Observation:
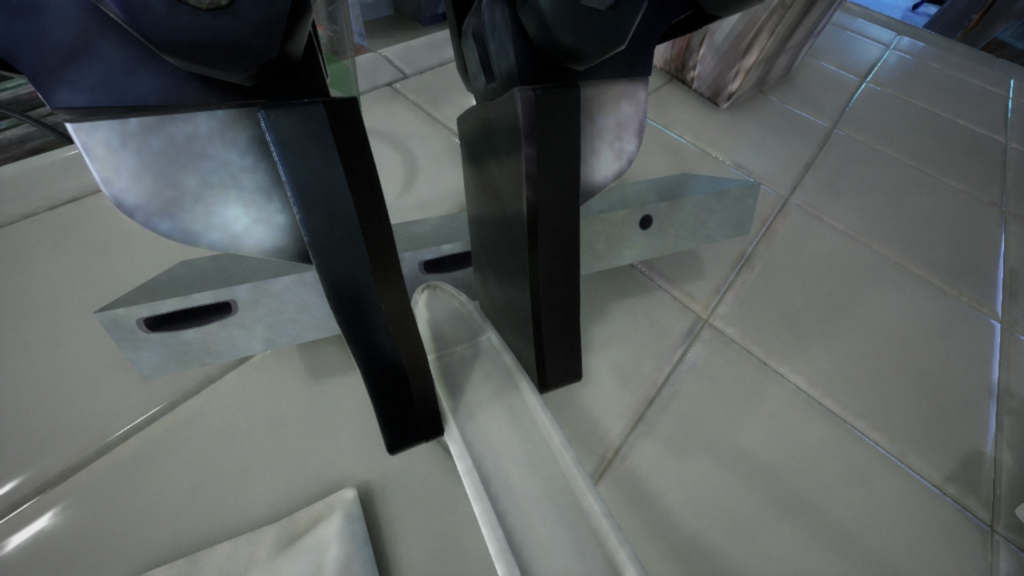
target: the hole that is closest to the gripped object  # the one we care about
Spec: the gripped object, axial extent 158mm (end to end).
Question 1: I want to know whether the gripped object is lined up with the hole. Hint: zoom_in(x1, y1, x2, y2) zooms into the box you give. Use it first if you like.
zoom_in(270, 200, 540, 470)
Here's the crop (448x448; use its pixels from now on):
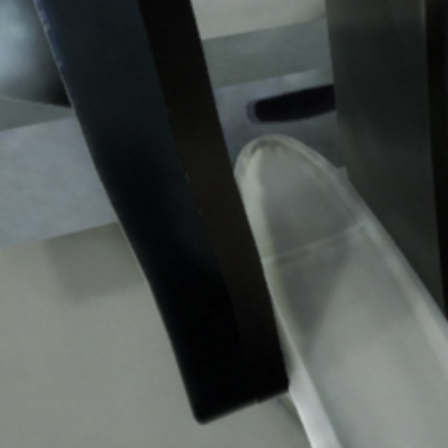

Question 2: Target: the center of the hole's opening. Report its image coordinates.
[307, 103]

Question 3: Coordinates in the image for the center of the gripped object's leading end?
[262, 142]

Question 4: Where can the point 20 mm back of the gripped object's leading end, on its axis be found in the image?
[307, 230]

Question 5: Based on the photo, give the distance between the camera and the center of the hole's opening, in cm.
8.1 cm

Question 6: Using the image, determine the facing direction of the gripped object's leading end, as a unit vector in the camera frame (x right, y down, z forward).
[-0.42, -0.44, 0.79]

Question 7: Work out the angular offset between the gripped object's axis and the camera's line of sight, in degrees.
29°

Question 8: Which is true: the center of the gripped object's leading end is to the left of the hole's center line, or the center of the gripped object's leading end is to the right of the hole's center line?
Left

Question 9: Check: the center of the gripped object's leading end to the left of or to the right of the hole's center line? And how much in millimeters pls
Left, 7.4 mm

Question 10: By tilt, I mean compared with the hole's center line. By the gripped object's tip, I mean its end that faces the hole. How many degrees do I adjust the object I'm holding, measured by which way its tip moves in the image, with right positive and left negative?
5°

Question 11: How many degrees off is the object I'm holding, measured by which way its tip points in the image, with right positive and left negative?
-5°

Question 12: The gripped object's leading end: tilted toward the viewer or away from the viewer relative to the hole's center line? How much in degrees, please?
Toward, 6°

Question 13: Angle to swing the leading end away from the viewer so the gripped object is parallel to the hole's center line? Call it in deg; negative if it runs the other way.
6

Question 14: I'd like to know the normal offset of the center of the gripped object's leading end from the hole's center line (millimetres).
7.4 mm
